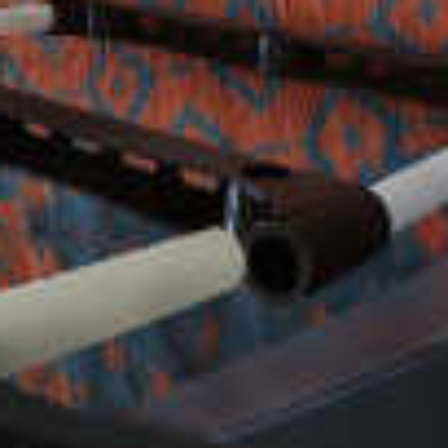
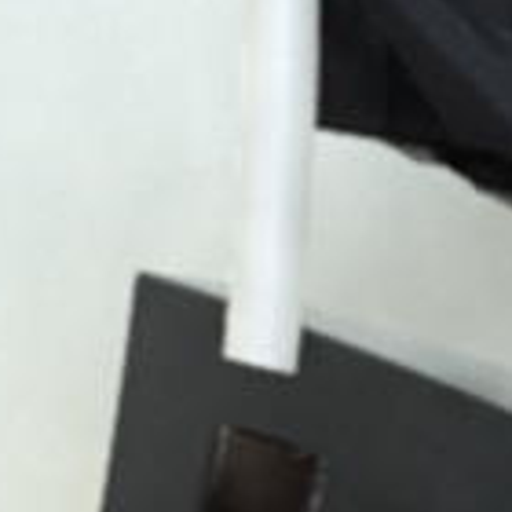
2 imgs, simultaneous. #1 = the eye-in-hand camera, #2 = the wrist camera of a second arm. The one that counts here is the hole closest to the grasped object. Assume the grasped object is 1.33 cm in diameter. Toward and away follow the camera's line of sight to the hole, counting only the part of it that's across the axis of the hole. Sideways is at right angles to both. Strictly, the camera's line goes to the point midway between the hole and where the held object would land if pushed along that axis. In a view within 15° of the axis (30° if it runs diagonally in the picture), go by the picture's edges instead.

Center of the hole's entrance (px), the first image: (274, 265)
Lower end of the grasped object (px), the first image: (218, 259)
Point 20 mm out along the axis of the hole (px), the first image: (216, 292)
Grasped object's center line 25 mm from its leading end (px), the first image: (137, 288)
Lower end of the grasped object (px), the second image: (259, 364)
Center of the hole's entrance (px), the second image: (271, 442)
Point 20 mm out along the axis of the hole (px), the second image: (289, 338)
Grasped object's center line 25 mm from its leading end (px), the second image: (271, 229)
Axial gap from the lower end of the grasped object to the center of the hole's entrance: 14 mm
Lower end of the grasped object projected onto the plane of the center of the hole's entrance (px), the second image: (247, 437)
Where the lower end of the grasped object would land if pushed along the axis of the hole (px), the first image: (259, 241)
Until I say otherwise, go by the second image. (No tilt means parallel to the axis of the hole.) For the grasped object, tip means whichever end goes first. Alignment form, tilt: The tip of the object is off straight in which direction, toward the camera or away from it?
The tip is off straight by 2° toward the camera.
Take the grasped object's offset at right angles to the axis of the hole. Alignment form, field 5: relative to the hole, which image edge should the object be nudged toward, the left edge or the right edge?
Right edge
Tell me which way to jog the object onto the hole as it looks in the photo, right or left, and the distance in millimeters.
Right, 5 millimeters
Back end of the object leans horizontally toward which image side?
Left
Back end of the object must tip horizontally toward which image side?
Right
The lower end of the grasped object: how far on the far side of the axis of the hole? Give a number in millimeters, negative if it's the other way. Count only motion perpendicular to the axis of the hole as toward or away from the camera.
-4
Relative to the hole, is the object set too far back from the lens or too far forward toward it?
Too far forward toward the lens, 4 mm.
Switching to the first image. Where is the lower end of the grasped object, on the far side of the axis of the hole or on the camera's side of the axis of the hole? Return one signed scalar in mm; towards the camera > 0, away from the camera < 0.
-1
